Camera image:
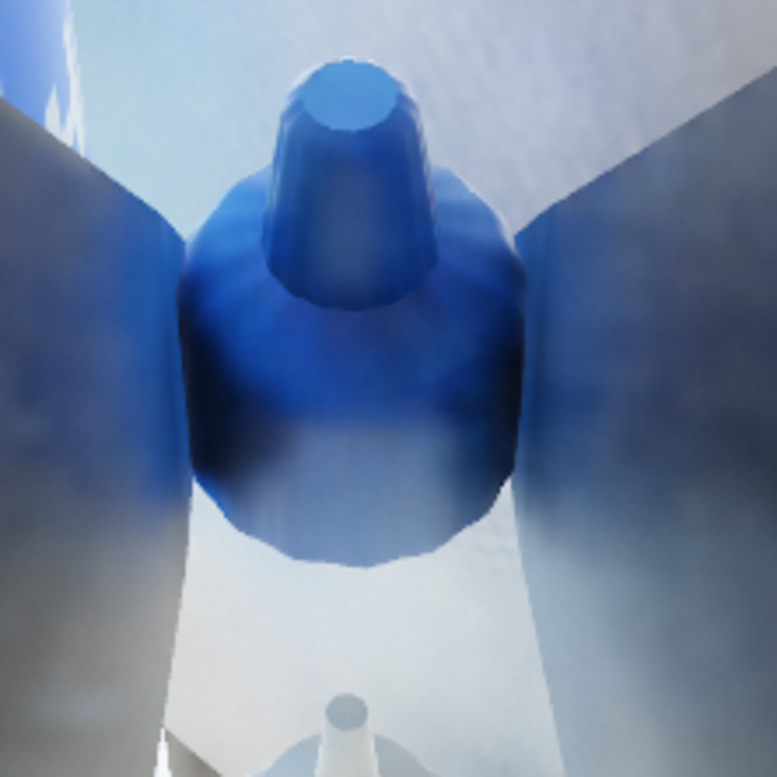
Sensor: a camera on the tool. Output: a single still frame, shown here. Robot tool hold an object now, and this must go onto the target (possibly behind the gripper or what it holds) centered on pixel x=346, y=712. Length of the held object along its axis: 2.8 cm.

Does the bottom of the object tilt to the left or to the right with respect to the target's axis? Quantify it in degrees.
0°

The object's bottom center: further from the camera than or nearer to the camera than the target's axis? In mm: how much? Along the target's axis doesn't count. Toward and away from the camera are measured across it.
Further, 0.2 mm

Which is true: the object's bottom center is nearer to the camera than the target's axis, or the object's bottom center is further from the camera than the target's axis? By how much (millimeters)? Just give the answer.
Further, 0.2 mm

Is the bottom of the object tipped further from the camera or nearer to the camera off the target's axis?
Further

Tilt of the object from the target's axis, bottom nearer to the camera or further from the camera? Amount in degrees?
Further, 9°
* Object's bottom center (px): [352, 413]
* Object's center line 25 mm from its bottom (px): [349, 135]
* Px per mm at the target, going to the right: 14.2
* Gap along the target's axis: 31.9 mm
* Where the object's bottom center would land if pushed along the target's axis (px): [352, 709]
